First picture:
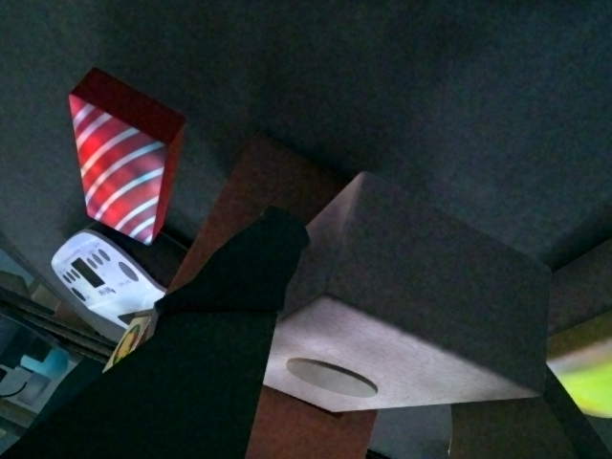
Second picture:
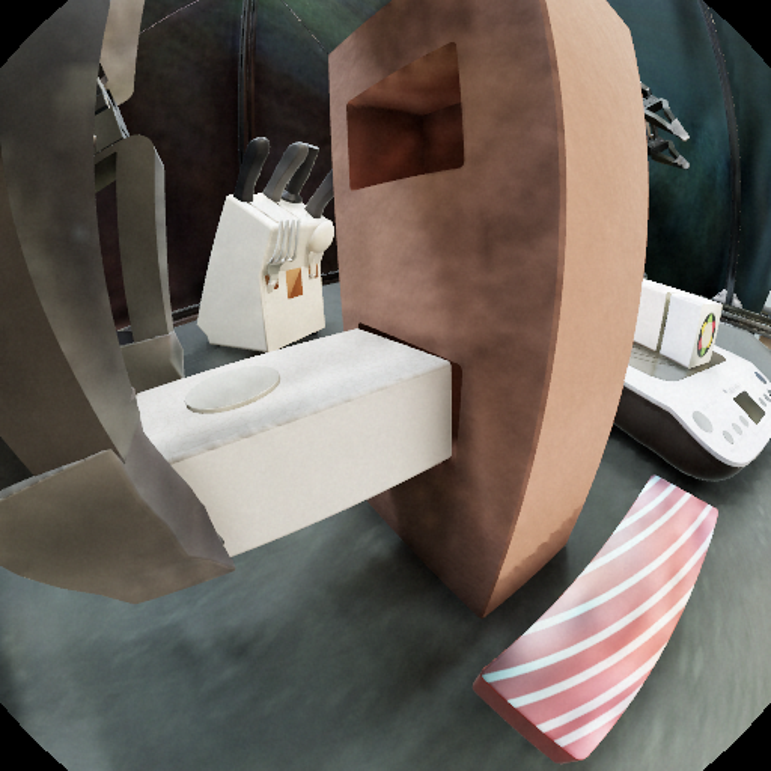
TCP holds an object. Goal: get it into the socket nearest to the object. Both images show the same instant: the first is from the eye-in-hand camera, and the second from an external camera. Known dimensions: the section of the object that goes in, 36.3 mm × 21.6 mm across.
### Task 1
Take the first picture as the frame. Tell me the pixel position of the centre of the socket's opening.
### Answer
(294, 346)

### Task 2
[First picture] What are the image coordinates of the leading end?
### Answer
(287, 350)

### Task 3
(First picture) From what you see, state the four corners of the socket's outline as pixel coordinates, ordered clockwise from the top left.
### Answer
(249, 275), (367, 336), (340, 420), (209, 358)

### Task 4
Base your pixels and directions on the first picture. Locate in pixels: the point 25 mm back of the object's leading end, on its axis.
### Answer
(323, 335)

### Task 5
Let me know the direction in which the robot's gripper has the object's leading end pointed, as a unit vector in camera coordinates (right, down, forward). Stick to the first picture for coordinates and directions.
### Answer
[-0.37, 0.36, 0.86]

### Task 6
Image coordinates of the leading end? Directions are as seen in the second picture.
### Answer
(401, 384)

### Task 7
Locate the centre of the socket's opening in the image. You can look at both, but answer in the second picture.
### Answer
(401, 388)

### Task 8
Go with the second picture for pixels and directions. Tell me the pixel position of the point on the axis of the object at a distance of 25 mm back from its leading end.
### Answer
(300, 420)

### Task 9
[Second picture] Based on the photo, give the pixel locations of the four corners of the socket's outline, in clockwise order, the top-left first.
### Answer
(358, 321), (462, 366), (454, 471), (364, 402)

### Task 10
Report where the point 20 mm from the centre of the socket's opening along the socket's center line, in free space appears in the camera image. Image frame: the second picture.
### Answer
(325, 414)

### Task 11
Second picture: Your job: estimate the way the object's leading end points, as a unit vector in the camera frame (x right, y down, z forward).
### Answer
[0.84, -0.29, 0.45]

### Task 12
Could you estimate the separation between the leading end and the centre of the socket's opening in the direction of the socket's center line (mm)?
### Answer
1.3 mm

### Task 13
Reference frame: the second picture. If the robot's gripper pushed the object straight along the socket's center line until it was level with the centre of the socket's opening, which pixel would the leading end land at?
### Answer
(405, 383)

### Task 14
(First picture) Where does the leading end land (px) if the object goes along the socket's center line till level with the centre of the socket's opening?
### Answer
(285, 351)

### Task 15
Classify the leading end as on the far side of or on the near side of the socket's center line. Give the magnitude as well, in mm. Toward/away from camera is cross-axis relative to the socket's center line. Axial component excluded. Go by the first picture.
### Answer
near side, 2.7 mm

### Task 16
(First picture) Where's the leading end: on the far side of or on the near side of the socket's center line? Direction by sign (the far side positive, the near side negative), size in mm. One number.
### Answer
-2.7

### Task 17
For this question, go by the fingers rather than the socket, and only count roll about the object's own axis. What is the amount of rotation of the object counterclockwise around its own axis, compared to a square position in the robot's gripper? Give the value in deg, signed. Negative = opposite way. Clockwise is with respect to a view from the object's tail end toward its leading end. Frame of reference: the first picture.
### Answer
0

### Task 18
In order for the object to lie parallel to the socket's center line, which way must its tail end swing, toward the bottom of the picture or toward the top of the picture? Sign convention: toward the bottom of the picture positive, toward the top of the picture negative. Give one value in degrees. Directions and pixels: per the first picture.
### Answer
+1

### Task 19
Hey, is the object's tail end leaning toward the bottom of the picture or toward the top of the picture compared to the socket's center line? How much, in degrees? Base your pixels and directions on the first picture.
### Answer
up, 1°

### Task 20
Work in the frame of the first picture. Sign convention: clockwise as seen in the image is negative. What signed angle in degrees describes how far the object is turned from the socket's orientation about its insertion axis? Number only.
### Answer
3

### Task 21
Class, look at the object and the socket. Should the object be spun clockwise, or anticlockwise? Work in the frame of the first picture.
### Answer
clockwise

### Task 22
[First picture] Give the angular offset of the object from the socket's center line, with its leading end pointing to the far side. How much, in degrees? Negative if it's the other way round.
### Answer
-2
